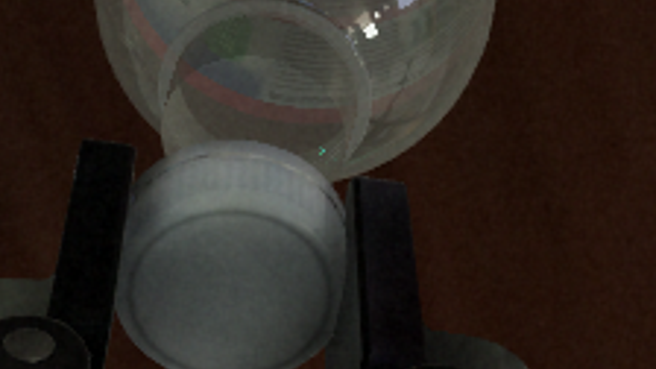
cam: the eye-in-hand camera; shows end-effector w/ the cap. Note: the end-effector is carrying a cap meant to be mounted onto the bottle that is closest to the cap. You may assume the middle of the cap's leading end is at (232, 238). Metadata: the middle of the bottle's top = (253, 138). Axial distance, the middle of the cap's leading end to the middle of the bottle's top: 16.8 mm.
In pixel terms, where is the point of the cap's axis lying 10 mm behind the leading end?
(230, 287)
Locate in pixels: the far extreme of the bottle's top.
(232, 214)
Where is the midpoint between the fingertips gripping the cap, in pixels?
(233, 225)
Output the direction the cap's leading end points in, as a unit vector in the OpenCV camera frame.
[-0.03, -0.43, 0.90]
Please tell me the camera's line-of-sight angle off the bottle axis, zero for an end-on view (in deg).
32.2°
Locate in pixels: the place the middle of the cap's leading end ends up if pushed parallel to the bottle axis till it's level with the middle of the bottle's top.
(251, 165)
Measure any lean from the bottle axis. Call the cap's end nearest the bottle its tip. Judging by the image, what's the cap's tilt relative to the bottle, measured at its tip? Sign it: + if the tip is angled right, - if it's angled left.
-7.1°
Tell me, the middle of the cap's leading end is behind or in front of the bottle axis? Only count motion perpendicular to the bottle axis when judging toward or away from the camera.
behind
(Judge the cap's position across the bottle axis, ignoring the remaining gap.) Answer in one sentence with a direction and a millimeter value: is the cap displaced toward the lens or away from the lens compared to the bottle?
It is displaced 4 mm away from the lens.
